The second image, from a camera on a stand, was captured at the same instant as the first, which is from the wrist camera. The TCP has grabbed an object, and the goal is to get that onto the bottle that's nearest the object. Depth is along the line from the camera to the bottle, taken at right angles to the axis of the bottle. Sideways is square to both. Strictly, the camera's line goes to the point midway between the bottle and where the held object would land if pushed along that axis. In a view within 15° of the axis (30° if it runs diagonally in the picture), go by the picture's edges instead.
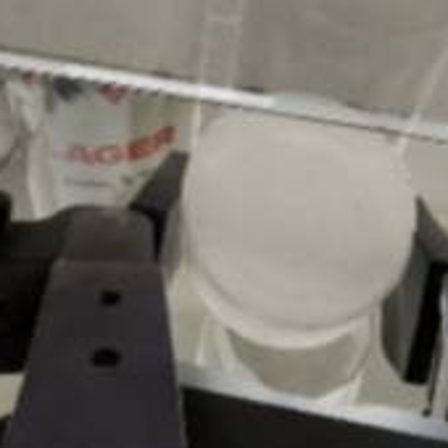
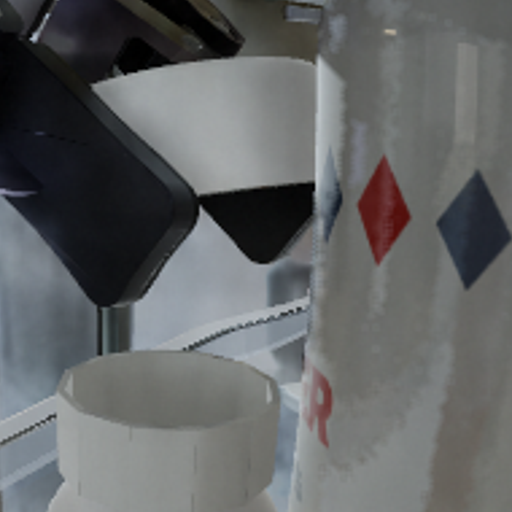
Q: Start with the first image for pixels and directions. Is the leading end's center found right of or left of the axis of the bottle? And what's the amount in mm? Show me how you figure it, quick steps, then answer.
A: Leading end at [288, 225], bottle at [299, 304]
Gap along the axis ≈ 31.2 mm
Pushed straight on, it lands at [266, 292]
Its miss has a component of 35.6 px left
Scale that way ≈ 4.23 px/mm
Offset = 35.6 / 4.23 = 8.4 mm
Final answer: Left, 8.4 mm
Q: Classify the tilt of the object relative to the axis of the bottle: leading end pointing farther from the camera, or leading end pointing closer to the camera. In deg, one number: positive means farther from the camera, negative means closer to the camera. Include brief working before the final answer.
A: If it were straight, the object would be seen about 31° from end-on
It's seen about 19° from end-on
Its rear end leans 31 - 19 = 12° closer to the camera, so its leading end points farther from the camera
Final answer: 12
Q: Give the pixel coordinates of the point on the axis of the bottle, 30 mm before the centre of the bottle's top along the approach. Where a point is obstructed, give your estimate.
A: [325, 242]
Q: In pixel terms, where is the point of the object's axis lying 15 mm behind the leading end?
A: [297, 200]
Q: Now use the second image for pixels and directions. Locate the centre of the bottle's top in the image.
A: [169, 383]
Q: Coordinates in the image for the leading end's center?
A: [206, 194]
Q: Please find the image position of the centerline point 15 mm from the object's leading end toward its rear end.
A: [190, 105]
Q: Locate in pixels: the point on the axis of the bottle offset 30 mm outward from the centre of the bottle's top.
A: [172, 206]
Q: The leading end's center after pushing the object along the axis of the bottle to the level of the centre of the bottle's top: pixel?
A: [201, 372]
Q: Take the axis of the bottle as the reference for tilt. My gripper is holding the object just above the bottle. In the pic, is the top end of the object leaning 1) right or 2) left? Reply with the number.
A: 2
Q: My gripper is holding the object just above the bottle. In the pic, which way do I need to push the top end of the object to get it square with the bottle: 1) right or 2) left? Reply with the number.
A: 1
